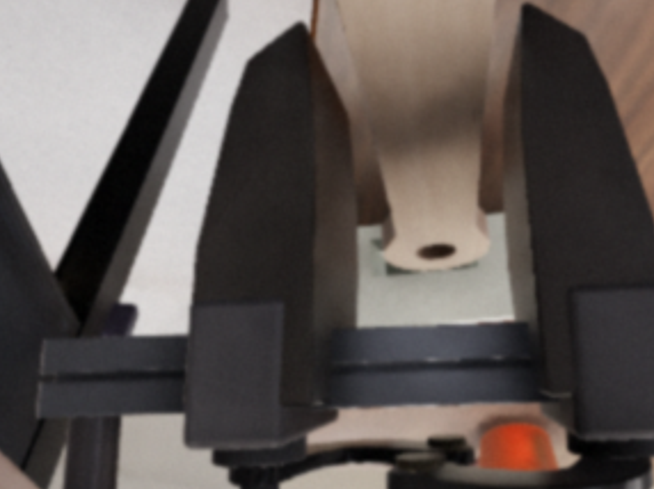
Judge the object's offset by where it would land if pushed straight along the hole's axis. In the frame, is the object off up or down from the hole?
down
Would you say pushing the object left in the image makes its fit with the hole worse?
No
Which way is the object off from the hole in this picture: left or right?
right
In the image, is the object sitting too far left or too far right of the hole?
Right
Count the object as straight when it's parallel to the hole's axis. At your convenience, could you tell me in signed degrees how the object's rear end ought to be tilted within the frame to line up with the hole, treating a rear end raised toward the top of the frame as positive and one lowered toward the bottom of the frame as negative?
-13°
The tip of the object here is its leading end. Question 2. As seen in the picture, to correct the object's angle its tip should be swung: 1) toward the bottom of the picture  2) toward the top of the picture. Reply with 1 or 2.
2
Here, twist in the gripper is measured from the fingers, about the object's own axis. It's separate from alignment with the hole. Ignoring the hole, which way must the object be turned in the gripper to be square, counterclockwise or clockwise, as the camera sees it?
It must be turned clockwise in the gripper.
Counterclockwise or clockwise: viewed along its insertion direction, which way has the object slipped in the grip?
It has slipped counterclockwise in the grip.
